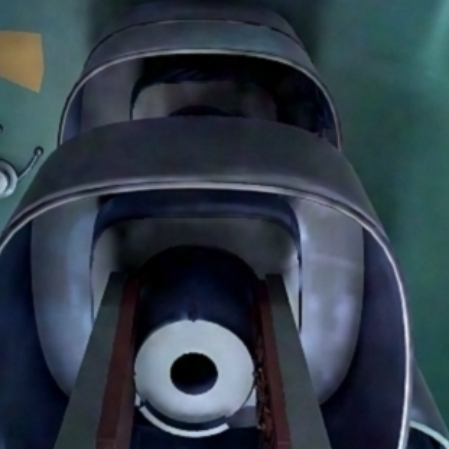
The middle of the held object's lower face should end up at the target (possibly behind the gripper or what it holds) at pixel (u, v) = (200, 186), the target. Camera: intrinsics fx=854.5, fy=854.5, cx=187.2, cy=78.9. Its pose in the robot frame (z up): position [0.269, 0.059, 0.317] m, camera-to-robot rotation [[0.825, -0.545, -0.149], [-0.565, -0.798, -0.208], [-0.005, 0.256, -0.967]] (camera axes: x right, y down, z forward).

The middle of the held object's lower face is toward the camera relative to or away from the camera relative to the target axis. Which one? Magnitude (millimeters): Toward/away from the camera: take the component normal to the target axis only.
away, 4 mm

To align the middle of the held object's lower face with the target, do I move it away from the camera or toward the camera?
toward

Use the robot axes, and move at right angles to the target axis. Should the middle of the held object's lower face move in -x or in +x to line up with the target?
+x

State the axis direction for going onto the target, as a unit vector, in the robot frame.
[0.00, 0.00, -1.00]

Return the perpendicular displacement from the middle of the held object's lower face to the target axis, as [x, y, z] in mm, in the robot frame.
[3.5, 2.9, 0.0]

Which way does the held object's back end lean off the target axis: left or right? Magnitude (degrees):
left, 1°

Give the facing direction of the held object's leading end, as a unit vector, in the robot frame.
[0.01, -0.02, -1.00]

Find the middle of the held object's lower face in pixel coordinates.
(196, 281)

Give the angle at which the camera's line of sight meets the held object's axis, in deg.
28°

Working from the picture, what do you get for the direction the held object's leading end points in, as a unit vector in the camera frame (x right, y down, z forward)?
[0.03, -0.25, 0.97]

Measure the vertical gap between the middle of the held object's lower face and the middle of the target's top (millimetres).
49 mm

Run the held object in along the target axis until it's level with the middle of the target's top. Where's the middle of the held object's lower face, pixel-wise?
(195, 200)

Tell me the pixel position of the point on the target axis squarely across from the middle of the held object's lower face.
(202, 264)
